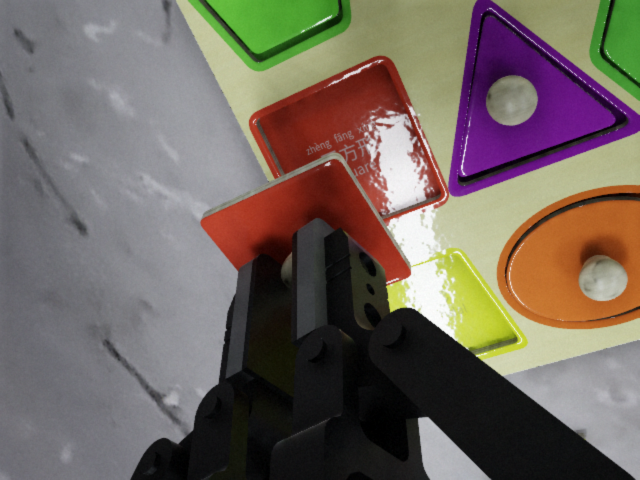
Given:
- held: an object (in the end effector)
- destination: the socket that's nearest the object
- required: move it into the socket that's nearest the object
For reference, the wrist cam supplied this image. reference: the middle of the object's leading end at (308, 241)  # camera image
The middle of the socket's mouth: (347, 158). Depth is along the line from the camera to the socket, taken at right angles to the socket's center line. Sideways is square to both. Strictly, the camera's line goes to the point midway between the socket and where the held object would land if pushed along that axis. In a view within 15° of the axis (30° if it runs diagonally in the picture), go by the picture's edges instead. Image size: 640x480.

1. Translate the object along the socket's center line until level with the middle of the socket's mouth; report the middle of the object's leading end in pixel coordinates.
(335, 194)
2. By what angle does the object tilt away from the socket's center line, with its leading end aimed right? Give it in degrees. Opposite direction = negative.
-14
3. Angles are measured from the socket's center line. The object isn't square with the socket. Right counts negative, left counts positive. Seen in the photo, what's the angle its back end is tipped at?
-14°
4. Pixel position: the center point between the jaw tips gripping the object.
(304, 280)
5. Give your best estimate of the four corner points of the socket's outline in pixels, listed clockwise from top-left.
(252, 120), (384, 60), (444, 197), (315, 245)
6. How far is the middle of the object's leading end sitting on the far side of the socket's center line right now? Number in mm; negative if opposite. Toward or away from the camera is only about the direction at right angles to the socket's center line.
+12.1
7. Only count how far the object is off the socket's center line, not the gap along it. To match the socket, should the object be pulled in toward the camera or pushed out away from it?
Pulled in
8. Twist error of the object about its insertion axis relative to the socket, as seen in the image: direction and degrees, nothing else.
counterclockwise 2°
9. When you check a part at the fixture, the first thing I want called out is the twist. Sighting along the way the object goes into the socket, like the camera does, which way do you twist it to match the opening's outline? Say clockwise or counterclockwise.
clockwise
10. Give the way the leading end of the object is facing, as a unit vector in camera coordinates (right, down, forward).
[0.07, -0.61, 0.79]
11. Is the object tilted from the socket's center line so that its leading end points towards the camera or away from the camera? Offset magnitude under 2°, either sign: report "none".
towards
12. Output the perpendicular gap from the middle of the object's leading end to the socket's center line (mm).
12.4
